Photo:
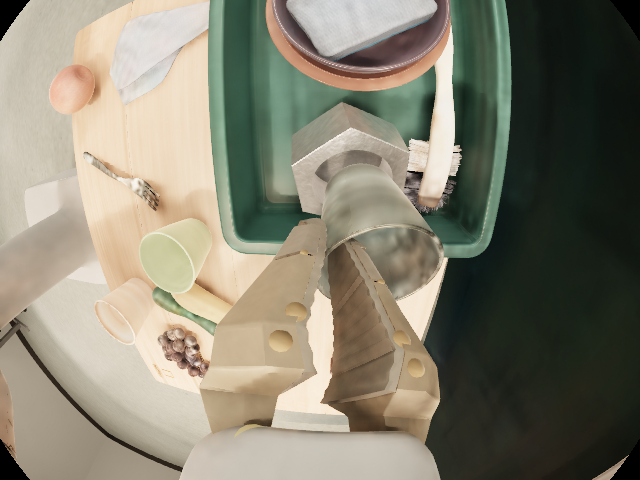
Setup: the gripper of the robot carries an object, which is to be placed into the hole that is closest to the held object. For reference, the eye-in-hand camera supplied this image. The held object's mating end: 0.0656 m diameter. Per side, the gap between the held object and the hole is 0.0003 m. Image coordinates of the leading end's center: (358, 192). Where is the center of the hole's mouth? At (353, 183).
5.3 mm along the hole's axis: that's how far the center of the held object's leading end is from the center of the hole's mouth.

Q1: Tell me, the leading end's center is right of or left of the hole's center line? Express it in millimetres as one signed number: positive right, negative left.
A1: 3.0
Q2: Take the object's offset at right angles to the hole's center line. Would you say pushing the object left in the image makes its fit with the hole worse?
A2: No
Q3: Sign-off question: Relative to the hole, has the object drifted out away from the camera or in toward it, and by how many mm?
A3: Out away from the camera, 5.6 mm
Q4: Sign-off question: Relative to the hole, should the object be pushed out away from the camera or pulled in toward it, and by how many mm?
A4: In toward the camera, 5.6 mm
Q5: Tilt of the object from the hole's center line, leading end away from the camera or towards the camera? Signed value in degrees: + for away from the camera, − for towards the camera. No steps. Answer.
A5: 8.3
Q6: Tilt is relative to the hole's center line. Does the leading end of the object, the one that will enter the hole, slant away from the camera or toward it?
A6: away
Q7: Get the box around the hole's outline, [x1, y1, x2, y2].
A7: [312, 150, 392, 210]
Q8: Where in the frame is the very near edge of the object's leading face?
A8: (351, 163)
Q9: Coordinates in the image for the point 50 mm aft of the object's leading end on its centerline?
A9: (371, 236)
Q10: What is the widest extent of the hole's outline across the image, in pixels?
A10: 81 px
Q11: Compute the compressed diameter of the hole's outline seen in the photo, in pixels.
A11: 60 px
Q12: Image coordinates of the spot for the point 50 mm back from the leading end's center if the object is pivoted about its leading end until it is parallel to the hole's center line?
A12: (371, 243)
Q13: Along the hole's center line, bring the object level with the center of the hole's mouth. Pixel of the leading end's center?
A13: (357, 187)
